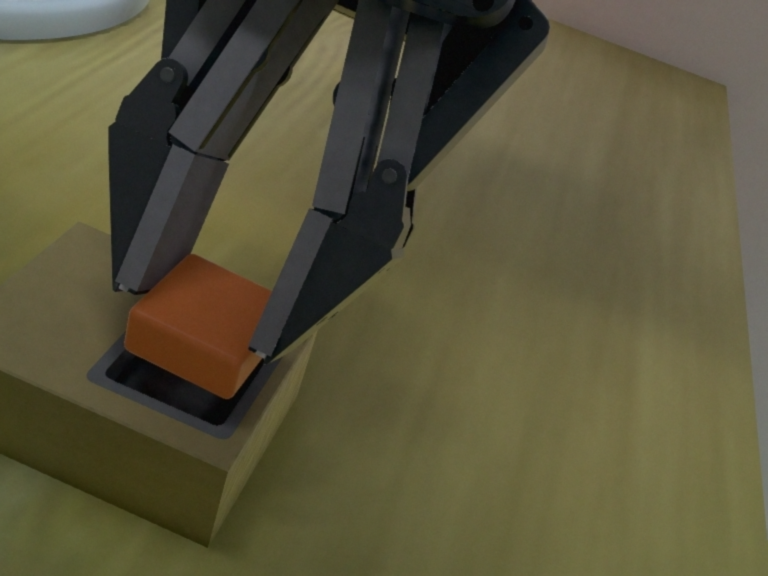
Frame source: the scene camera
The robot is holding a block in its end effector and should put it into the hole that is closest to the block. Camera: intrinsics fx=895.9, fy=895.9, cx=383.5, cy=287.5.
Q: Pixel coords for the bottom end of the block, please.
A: (204, 343)
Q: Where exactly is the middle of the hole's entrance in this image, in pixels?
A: (191, 362)
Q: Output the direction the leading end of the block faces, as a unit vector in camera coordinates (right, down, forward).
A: [-0.29, 0.75, 0.59]
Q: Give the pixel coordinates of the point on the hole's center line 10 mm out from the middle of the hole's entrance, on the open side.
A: (196, 335)
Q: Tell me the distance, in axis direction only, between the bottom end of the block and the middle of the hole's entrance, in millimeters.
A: 7.4 mm
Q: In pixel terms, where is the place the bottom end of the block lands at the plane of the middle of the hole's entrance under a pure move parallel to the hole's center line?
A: (199, 363)
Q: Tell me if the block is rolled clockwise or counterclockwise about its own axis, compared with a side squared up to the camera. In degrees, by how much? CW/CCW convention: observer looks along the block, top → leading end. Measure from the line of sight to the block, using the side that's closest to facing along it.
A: clockwise, 20°
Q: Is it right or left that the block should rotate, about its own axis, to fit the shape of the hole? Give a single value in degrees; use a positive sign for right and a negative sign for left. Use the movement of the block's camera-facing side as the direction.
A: +3
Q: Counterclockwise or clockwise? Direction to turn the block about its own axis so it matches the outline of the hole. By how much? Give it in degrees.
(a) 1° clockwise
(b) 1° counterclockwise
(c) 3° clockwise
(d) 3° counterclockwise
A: d
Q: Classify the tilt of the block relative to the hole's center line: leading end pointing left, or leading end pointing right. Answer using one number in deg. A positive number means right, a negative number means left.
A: -1
